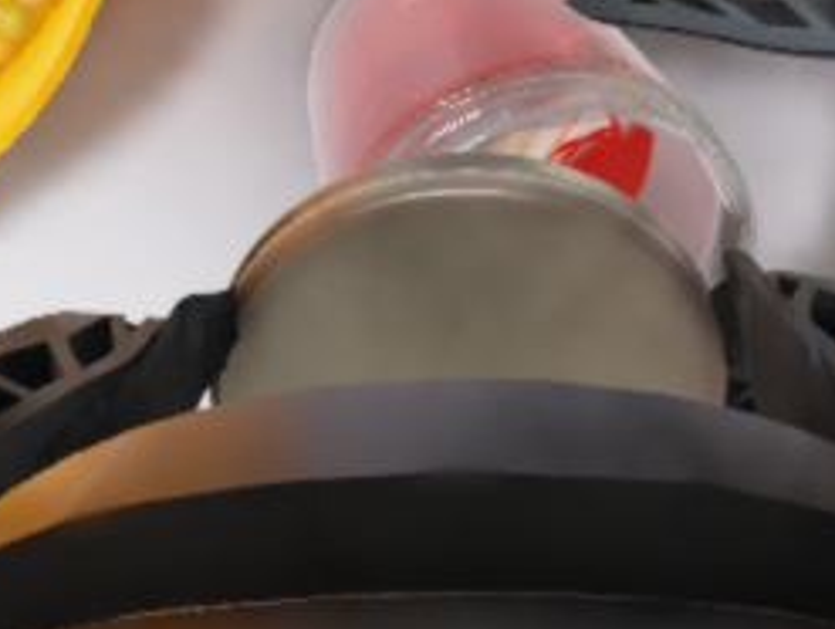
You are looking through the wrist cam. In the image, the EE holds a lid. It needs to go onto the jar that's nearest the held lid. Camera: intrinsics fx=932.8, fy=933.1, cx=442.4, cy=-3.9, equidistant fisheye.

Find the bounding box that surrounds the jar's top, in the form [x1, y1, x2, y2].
[345, 104, 757, 444]
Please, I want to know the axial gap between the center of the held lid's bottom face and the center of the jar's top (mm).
19.3 mm
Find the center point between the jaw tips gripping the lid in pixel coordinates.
[468, 287]
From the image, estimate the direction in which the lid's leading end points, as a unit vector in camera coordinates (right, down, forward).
[0.02, -0.21, 0.98]
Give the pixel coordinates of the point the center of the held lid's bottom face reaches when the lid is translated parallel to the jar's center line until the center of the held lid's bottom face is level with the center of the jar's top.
[444, 311]
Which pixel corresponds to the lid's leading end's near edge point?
[381, 161]
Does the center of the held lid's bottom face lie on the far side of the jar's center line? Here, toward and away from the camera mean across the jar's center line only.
no
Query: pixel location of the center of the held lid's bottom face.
[467, 383]
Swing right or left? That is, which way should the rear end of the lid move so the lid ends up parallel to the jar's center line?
right
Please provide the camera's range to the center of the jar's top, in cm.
17.9 cm
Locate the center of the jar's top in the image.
[563, 296]
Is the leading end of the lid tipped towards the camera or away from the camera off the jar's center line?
away
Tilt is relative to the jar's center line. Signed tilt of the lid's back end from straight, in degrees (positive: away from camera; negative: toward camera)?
-13°
